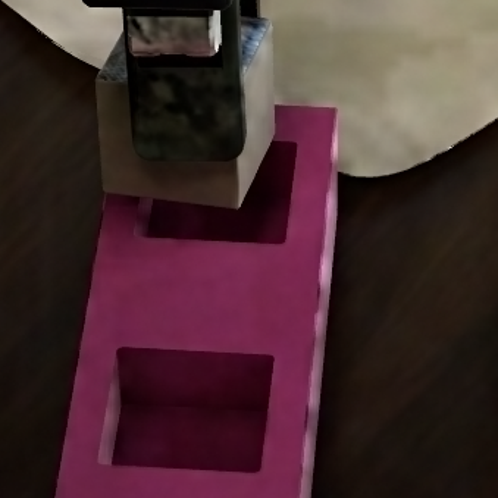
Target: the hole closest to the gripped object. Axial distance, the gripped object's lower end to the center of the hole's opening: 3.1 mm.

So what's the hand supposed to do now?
Tilt the gripped object's upper end 10° toward the viewer, pivoting on its bottom. Turn it 10° anticlockwise, as seen from its upper end. Shift the gripped object 5 mm to the right and 4 mm toward the viewer. Then push it straight in.
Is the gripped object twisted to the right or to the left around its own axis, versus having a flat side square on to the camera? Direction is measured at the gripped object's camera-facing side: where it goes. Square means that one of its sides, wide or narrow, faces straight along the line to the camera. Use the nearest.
Left
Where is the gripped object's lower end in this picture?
[190, 163]
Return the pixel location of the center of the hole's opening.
[216, 188]
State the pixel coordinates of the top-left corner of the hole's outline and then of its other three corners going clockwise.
[149, 134], [297, 142], [286, 244], [133, 236]
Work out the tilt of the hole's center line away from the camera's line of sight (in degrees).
44°
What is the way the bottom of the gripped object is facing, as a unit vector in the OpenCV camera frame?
[0.03, 0.82, 0.57]
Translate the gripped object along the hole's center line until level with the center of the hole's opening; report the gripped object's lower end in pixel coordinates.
[190, 174]
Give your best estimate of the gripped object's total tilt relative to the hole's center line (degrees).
10°
